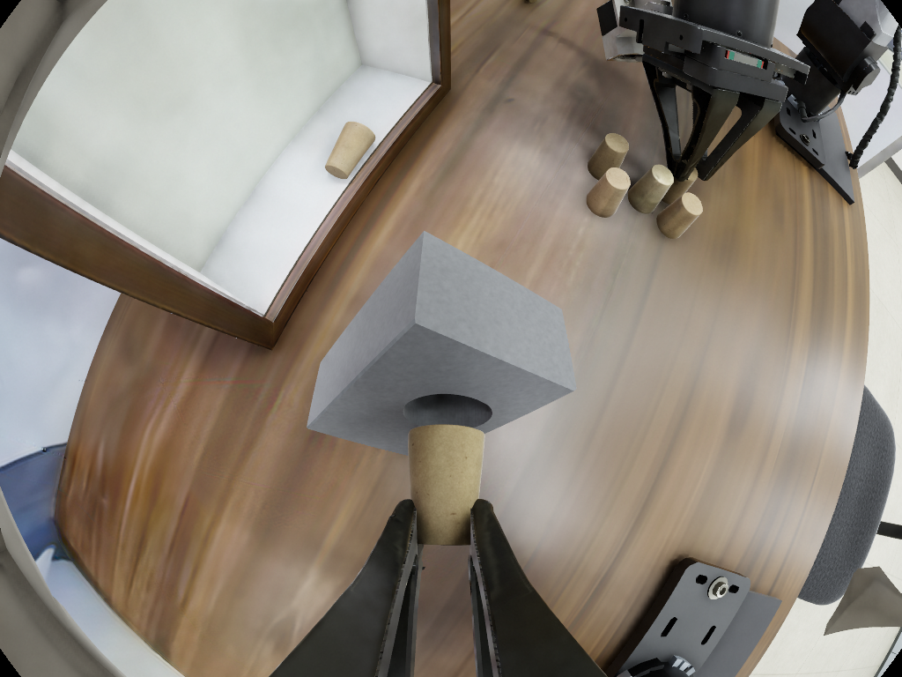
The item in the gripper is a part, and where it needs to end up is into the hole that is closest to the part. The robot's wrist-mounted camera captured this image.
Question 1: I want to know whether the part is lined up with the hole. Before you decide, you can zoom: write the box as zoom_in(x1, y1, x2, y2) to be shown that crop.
zoom_in(300, 310, 560, 570)
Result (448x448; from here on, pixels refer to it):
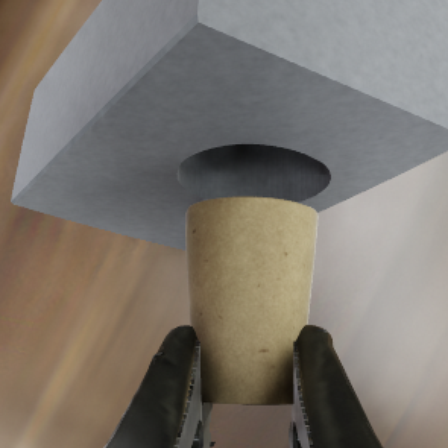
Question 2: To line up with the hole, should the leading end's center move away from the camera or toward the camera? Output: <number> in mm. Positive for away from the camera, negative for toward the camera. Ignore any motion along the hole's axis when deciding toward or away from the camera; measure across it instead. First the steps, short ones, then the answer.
Leading end at x=251, y=214, hole at x=253, y=179
Gap along the axis ≈ 7.7 mm
Pushed straight in, it lands at x=252, y=171
Its miss has a component of 7.5 px toward the camera
Scale that way ≈ 2.43 px/mm
Offset = 7.5 / 2.43 = 3.1 mm
So: 3.1
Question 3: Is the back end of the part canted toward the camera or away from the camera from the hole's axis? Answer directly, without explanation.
away
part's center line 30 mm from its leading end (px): x=247, y=400
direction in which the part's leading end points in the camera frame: [0.02, -0.87, 0.49]
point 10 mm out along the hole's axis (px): x=252, y=234
